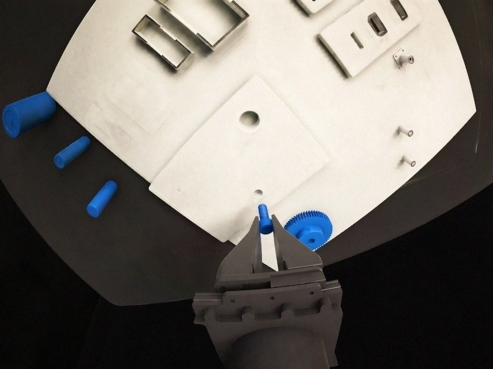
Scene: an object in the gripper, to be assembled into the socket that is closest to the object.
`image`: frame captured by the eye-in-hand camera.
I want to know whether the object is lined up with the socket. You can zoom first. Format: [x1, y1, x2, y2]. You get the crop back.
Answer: [220, 150, 320, 250]
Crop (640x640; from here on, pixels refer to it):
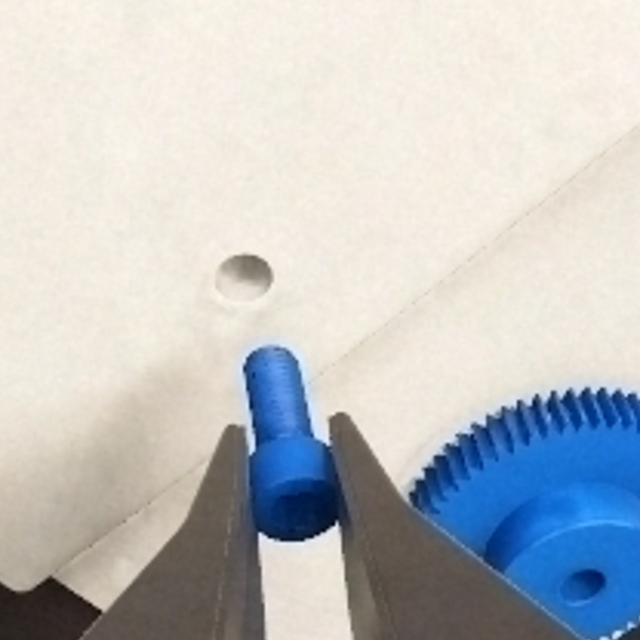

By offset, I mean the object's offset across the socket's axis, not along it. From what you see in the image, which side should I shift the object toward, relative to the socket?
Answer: The left

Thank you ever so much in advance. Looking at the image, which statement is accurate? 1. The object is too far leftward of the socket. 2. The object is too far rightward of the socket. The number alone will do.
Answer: 2

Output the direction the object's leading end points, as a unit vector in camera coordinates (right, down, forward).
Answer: [-0.07, -0.59, 0.81]

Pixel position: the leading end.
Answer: (271, 365)

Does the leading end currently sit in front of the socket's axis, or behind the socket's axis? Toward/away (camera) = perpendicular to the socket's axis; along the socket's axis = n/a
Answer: behind

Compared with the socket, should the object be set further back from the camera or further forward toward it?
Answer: Further forward

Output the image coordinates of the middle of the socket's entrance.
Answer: (243, 279)

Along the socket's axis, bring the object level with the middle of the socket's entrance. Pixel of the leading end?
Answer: (258, 294)

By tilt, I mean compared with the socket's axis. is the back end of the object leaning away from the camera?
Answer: yes

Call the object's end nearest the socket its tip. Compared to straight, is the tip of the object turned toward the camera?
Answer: Yes

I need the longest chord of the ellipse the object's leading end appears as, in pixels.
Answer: 56 px

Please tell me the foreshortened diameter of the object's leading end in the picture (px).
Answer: 41 px

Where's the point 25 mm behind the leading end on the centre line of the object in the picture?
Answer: (294, 491)
